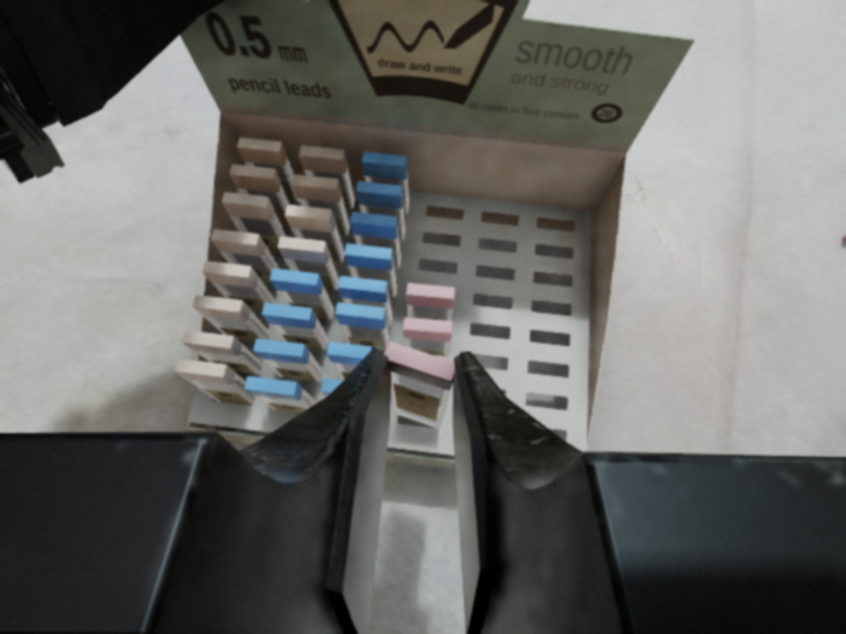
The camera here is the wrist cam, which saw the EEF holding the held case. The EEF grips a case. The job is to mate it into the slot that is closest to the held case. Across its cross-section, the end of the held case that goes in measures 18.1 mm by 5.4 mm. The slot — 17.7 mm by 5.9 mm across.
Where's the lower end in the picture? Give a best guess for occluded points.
(418, 414)
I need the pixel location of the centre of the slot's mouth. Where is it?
(419, 419)
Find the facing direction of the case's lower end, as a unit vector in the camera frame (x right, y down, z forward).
[-0.01, 0.34, 0.94]
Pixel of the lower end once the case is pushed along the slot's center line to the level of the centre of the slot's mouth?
(419, 427)
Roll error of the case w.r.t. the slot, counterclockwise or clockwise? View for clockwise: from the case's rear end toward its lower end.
clockwise
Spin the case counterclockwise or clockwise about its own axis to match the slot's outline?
counterclockwise
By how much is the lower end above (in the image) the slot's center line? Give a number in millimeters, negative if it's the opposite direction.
-3.2
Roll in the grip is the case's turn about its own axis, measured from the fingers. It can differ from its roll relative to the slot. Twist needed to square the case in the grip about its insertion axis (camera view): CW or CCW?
CCW
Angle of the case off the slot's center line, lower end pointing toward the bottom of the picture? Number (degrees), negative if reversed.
0
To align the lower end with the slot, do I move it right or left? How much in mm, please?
0.1 mm left
